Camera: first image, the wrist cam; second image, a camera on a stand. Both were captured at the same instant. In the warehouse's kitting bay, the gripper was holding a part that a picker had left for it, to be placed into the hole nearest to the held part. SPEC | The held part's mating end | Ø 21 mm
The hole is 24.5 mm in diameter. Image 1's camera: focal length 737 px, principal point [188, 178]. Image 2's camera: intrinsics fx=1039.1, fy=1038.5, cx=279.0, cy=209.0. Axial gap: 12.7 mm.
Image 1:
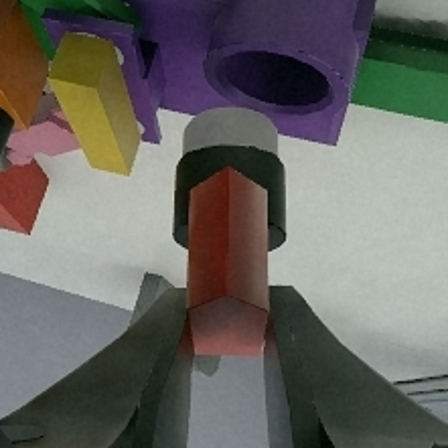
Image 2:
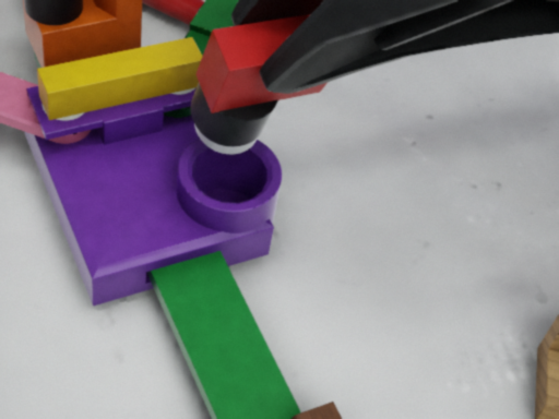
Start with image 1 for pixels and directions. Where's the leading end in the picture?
[230, 127]
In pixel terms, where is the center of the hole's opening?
[274, 85]
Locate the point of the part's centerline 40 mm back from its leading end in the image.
[228, 302]
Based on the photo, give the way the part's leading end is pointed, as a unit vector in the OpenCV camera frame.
[0.04, -0.91, 0.42]
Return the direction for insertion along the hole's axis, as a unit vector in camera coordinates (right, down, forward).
[0.27, -0.90, 0.33]
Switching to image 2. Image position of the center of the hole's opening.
[230, 170]
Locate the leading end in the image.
[225, 128]
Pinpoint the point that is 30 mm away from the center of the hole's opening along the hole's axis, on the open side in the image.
[238, 106]
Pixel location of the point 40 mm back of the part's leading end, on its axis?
[257, 58]
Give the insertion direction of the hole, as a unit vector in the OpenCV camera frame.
[-0.12, 0.61, 0.78]
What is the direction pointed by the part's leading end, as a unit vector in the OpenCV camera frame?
[-0.28, 0.44, 0.86]
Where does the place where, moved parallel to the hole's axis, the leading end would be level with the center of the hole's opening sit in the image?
[222, 154]
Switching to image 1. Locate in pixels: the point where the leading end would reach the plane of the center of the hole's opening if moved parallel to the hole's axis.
[244, 78]
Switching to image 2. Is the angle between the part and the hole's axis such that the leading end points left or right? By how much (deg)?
Left, 9.7°
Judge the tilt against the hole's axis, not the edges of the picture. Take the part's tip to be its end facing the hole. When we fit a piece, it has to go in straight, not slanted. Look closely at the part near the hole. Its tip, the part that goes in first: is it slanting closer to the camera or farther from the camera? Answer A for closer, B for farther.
B
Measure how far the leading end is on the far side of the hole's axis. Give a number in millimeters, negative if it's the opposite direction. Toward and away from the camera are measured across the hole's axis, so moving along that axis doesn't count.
+6.2
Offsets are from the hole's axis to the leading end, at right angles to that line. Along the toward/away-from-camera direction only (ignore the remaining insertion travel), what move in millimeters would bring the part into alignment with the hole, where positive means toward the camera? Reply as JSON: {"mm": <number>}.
{"mm": 6.2}
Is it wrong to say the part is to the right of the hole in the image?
Yes
